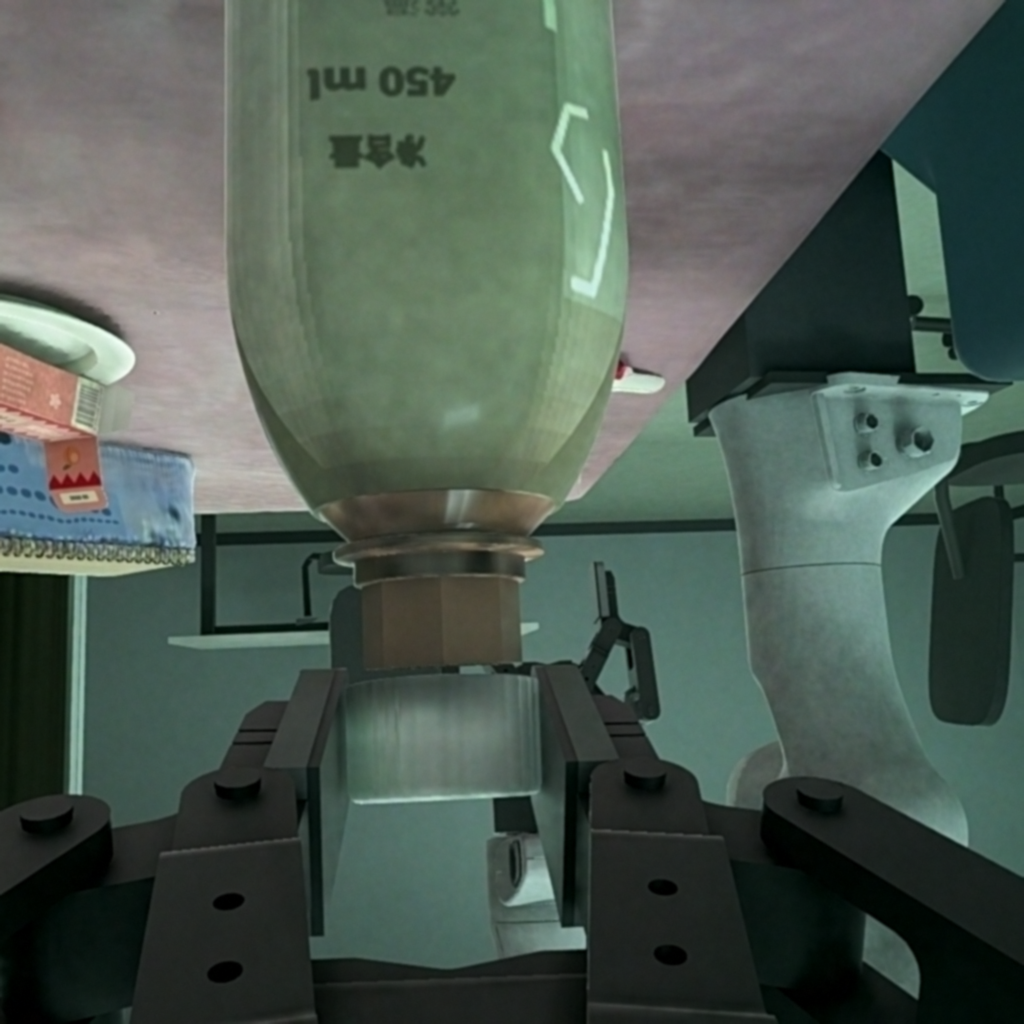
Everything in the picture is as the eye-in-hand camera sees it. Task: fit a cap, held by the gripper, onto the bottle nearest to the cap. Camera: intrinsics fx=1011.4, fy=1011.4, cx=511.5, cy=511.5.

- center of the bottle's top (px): (443, 666)
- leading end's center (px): (443, 684)
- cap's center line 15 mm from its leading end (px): (446, 789)
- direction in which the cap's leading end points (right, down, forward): [-0.05, -0.96, 0.26]
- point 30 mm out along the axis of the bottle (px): (450, 876)
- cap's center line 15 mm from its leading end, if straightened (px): (446, 788)
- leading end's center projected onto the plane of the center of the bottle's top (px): (442, 666)
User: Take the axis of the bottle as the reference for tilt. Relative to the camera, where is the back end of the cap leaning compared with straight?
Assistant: Toward the camera
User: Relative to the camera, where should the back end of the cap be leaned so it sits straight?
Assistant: Away from the camera
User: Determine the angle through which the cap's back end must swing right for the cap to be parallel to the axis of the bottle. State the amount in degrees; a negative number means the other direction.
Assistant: 0
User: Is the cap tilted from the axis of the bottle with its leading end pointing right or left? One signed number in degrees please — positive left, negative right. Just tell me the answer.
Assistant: 0
